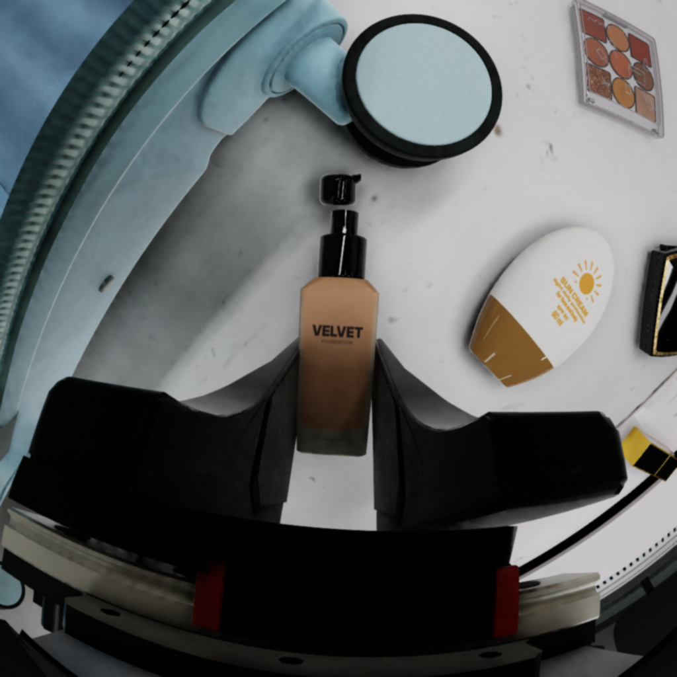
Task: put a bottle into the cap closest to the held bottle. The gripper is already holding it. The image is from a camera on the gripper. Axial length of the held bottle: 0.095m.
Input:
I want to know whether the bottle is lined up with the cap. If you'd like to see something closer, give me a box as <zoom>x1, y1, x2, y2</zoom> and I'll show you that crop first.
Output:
<zoom>280, 170, 410, 300</zoom>
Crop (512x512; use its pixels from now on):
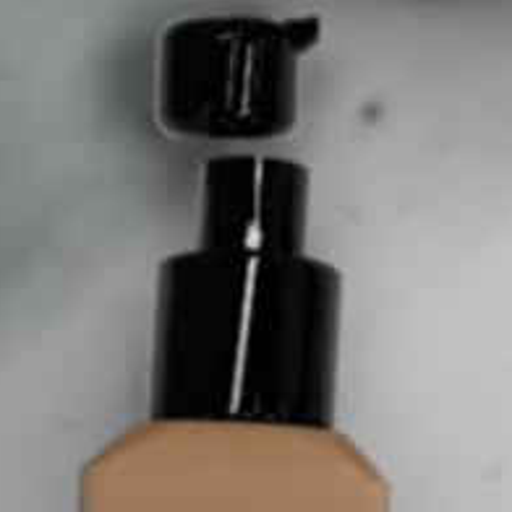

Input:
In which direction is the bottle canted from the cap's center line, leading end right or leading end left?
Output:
right

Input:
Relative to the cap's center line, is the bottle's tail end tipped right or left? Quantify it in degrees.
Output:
left, 2°

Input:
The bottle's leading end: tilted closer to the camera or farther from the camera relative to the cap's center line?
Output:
farther

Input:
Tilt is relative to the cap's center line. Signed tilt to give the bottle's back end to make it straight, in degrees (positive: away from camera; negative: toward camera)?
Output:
+16°

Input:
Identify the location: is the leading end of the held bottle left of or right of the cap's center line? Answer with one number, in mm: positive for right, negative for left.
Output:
+3

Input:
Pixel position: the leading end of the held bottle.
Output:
[255, 170]

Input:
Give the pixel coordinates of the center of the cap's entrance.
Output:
[226, 137]

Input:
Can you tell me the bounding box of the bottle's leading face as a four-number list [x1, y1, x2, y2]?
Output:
[200, 155, 311, 184]

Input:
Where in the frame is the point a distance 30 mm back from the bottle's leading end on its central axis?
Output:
[239, 459]

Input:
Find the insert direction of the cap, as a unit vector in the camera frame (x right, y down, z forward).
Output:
[0.03, -0.93, -0.37]

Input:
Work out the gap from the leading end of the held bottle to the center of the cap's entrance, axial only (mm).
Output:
3 mm

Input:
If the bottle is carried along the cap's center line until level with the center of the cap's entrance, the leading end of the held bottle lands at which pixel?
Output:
[256, 138]
